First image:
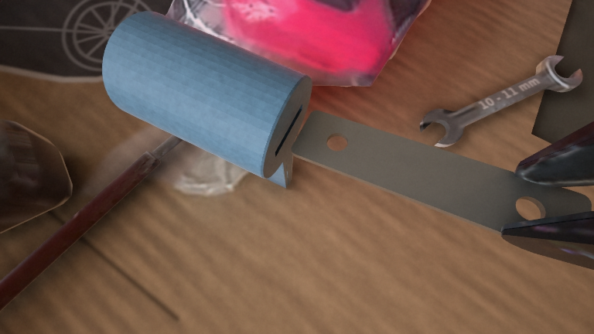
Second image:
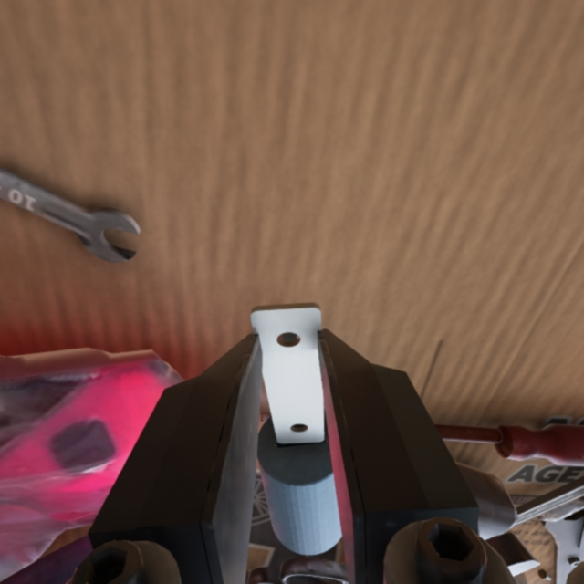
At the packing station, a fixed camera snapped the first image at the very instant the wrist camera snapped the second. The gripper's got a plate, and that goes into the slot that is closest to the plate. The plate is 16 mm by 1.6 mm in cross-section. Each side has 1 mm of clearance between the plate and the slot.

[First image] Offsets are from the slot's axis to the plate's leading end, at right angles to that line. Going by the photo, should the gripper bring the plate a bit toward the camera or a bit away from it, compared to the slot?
A bit away from the camera, 2.4 mm.
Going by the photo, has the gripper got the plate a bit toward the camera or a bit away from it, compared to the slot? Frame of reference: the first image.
A bit toward the camera, 2.4 mm.
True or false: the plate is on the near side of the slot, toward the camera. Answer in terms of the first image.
True
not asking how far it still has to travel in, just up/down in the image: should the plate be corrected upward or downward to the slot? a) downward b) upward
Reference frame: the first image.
a
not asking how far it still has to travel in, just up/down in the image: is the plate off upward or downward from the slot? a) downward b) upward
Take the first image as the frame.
b
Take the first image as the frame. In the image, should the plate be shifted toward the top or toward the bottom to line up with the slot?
Toward the bottom
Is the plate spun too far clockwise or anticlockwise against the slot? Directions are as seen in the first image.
clockwise
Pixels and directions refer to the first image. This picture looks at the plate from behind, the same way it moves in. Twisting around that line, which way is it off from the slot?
Clockwise.
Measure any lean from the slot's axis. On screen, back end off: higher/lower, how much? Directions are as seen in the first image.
Higher, 5°
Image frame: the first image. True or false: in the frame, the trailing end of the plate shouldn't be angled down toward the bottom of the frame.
False
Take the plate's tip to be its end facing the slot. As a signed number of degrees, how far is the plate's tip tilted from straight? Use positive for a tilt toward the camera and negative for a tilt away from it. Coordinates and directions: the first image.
-9°
